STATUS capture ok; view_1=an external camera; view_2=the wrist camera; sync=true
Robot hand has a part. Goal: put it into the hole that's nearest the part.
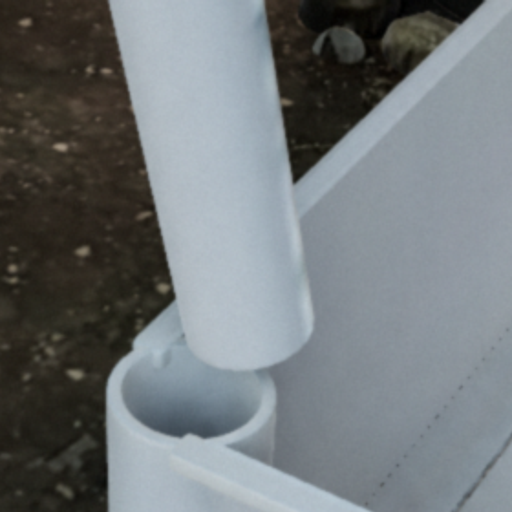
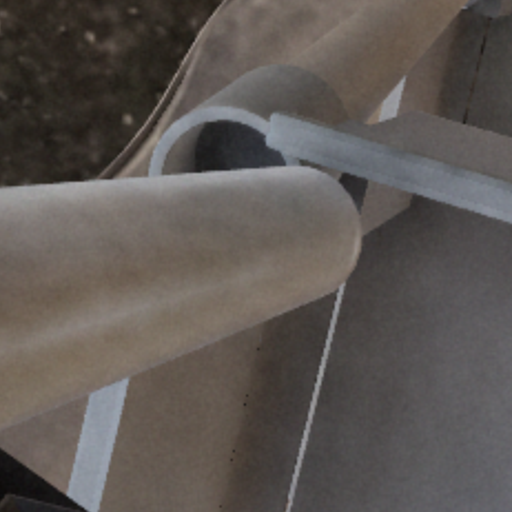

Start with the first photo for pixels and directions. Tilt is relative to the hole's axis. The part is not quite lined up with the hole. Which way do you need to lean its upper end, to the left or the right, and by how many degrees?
To the right, 11°
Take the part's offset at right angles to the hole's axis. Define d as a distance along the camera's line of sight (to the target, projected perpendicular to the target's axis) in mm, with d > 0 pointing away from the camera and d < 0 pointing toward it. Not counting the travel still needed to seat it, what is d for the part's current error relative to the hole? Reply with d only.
7.4
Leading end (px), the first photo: (250, 329)
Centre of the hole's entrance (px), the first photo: (192, 390)
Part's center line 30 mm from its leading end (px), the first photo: (203, 86)
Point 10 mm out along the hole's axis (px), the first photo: (193, 317)
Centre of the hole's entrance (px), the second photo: (225, 187)
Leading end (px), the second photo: (298, 232)
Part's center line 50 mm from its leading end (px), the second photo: (146, 268)
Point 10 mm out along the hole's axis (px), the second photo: (203, 208)
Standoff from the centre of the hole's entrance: 2.8 mm
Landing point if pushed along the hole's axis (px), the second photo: (303, 226)
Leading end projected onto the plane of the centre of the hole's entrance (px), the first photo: (248, 349)
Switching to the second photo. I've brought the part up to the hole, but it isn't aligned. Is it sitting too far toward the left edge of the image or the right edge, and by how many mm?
The right edge, 8.8 mm
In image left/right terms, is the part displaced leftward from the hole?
No
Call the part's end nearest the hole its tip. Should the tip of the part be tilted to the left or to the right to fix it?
The tip should be tilted to the left.
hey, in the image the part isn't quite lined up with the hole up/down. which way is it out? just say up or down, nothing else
down
